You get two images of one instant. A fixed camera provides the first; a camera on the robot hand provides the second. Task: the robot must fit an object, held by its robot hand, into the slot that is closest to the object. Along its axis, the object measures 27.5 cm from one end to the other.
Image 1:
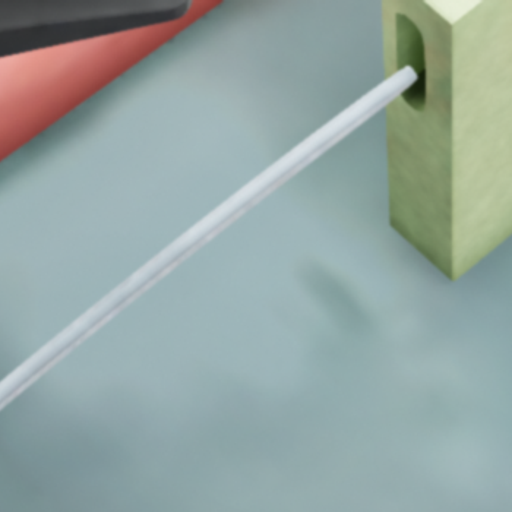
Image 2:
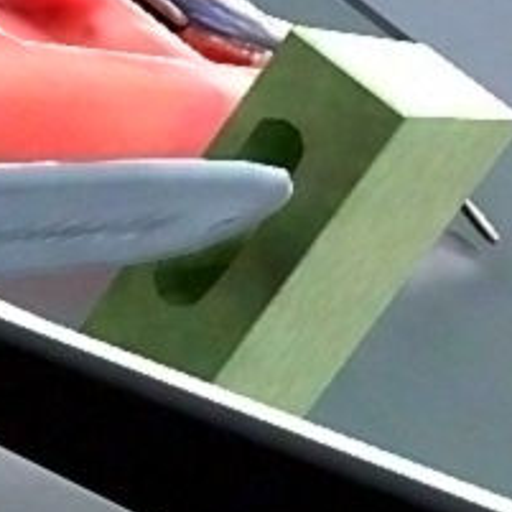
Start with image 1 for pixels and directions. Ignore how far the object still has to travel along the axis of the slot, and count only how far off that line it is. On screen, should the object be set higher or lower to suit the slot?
higher
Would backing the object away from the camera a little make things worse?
No
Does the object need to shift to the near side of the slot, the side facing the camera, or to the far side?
far
